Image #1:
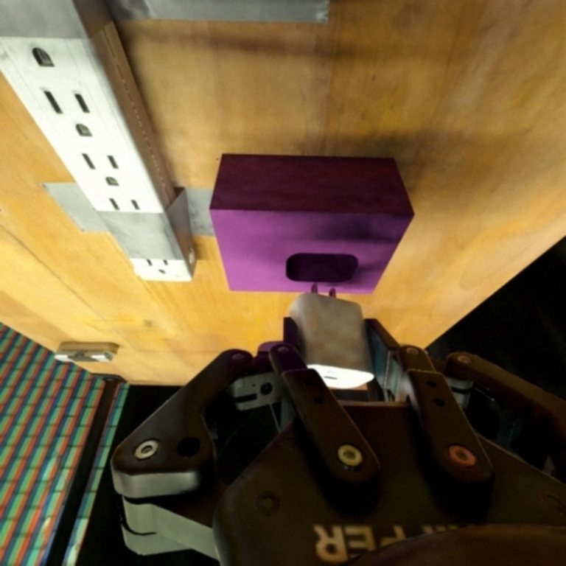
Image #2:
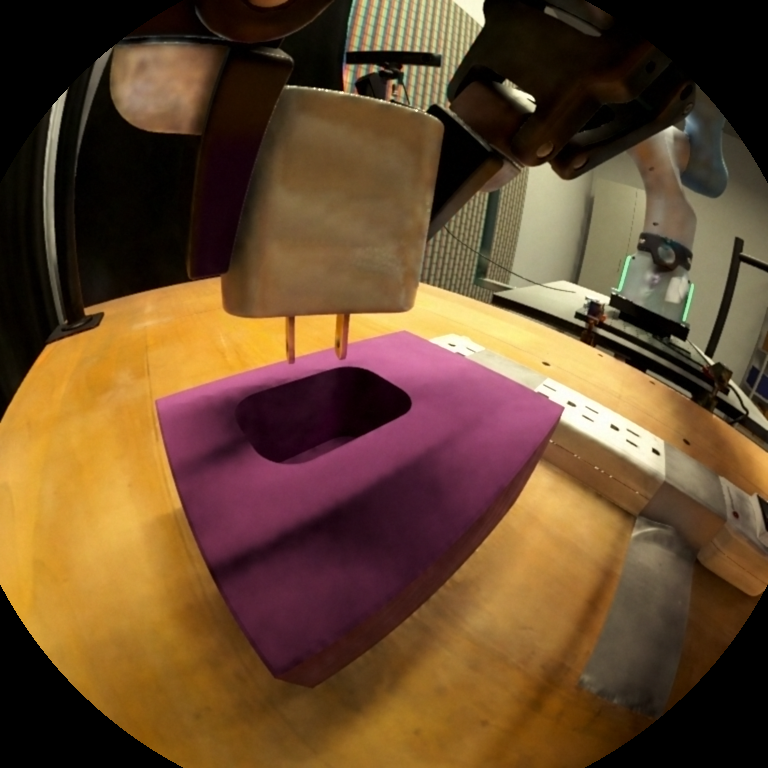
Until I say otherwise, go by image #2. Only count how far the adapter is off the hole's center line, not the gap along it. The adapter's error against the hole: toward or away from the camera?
Away

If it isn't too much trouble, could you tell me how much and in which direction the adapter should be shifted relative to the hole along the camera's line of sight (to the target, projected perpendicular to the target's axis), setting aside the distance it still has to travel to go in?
2.1 mm toward the camera

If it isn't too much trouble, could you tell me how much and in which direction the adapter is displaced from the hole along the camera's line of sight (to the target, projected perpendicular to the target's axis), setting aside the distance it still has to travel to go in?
2.1 mm away from the camera

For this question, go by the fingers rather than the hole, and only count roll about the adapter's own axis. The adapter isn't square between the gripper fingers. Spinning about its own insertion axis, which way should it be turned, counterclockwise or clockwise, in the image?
counterclockwise

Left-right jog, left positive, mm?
-2.4 mm

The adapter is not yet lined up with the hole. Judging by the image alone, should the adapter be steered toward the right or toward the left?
Toward the right

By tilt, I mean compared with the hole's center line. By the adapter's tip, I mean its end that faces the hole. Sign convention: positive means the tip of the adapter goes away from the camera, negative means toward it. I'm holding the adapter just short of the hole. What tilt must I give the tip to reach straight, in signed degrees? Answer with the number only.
-2

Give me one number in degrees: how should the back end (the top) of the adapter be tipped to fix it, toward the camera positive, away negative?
-2°

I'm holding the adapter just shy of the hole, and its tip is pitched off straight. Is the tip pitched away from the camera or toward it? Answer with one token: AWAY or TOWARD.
AWAY

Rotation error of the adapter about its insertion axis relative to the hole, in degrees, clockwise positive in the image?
+20

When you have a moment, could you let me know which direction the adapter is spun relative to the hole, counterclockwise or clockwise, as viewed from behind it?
Clockwise
